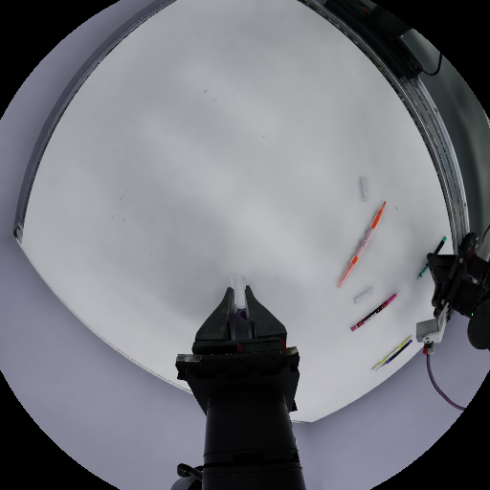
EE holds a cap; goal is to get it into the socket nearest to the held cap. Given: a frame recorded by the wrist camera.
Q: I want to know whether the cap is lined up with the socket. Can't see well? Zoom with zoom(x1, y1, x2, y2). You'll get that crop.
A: zoom(190, 250, 290, 350)
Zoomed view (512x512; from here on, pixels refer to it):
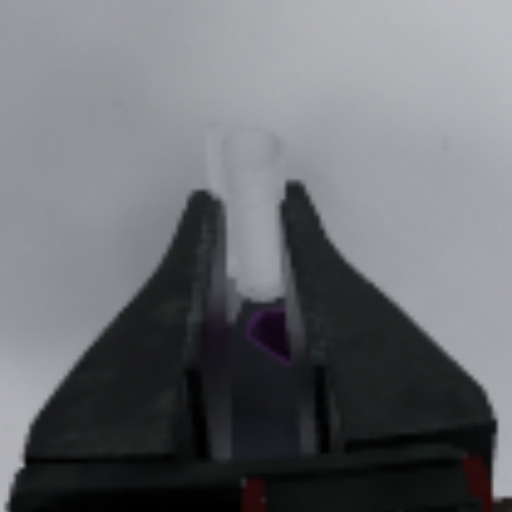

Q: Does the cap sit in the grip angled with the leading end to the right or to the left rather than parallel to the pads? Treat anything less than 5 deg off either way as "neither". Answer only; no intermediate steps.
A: neither

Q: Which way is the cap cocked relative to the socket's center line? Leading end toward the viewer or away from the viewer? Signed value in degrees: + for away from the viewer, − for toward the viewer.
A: 0

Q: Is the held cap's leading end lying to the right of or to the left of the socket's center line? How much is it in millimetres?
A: 7.3 mm left

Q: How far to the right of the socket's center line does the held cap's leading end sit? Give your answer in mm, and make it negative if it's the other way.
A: -7.3

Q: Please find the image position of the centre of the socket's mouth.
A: (293, 334)

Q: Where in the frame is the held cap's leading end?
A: (255, 278)

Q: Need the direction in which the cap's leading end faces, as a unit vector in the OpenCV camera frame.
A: [0.04, 0.83, 0.56]

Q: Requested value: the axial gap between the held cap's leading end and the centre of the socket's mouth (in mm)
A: 18.6

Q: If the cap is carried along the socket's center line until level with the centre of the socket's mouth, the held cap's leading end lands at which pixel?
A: (260, 328)
